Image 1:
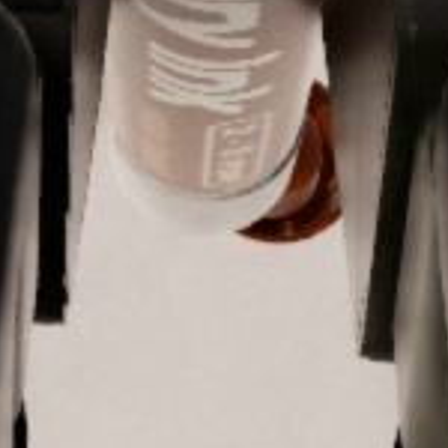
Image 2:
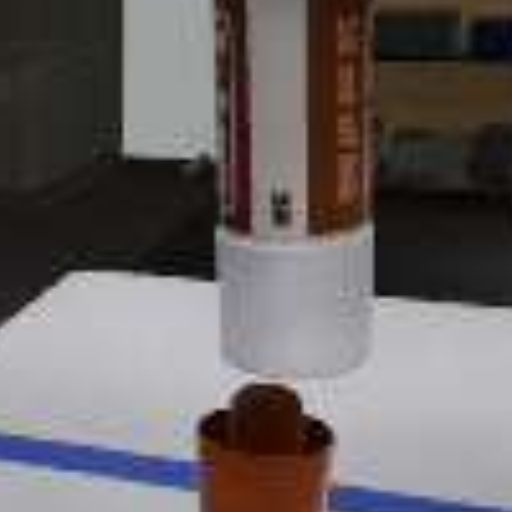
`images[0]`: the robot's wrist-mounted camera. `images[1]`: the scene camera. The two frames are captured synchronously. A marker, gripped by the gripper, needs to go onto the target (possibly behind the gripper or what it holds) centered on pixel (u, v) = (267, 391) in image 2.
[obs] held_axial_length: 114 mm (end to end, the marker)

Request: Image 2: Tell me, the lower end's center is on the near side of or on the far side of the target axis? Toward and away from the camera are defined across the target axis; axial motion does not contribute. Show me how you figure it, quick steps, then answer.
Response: Lower end at (295, 354), target at (267, 391)
Gap along the axis ≈ 7.8 mm
Pushed straight on, it lands at (291, 413)
Its miss has a component of 20.5 px to the near side
Scale that way ≈ 2.81 px/mm
Offset = 20.5 / 2.81 = 7.3 mm
Answer: Near side
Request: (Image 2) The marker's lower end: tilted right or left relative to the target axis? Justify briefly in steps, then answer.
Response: Lower end at (295, 354)
30 mm back along its center line: (291, 109)
If it were straight, that would be at (311, 108)
The difference has a component of 20.1 px left
At about 8.99 px/mm, that's 20.1 / 8.99 = 2.2 mm
Its top leans asin(2.2 / 30) = 4° that way, so its lower end points right
Answer: Right
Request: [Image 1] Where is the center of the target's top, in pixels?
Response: (277, 144)
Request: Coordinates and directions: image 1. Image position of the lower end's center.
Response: (201, 142)
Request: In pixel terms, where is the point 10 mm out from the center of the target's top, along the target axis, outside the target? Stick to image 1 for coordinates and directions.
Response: (284, 128)
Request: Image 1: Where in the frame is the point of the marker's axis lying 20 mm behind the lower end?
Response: (206, 87)
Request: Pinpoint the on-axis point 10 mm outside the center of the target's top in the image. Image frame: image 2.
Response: (272, 318)
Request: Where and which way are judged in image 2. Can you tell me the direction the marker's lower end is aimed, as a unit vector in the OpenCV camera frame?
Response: [0.10, 0.95, 0.31]
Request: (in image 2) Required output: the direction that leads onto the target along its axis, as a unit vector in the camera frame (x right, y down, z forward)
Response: [0.02, 0.95, 0.31]
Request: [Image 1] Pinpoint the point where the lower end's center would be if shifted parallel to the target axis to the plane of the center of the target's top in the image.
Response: (199, 154)
